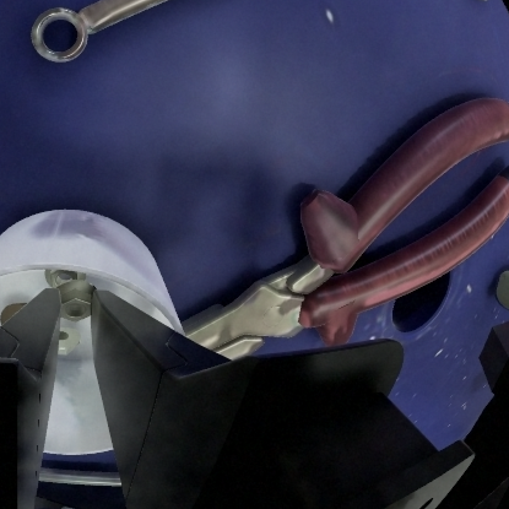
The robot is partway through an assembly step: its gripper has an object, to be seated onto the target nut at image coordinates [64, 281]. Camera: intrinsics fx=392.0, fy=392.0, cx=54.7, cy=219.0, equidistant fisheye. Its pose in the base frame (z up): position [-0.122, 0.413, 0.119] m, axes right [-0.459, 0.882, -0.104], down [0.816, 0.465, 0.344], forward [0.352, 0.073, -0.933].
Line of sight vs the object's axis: 45 degrees
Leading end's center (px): x=74, y=297
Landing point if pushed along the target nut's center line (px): x=77, y=273
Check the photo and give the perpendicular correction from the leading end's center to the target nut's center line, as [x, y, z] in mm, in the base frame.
[4.8, -2.3, 0.0]
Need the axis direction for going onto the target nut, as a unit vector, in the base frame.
[0.00, 0.00, -1.00]
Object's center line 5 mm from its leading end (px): x=75, y=309
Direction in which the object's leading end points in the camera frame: [0.00, -0.55, 0.84]
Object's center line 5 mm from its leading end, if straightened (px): x=73, y=306
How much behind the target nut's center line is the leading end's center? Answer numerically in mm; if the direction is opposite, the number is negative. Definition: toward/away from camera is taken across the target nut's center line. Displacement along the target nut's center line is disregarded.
-3.6
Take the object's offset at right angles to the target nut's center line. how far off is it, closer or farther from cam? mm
closer, 3.6 mm
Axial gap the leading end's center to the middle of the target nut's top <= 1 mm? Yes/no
No
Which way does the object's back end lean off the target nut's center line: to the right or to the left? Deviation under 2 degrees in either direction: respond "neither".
Right
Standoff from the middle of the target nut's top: 14.8 mm
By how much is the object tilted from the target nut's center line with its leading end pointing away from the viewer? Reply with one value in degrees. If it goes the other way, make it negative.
-12
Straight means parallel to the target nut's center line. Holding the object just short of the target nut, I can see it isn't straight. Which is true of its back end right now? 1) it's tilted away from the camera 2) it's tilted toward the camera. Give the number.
1
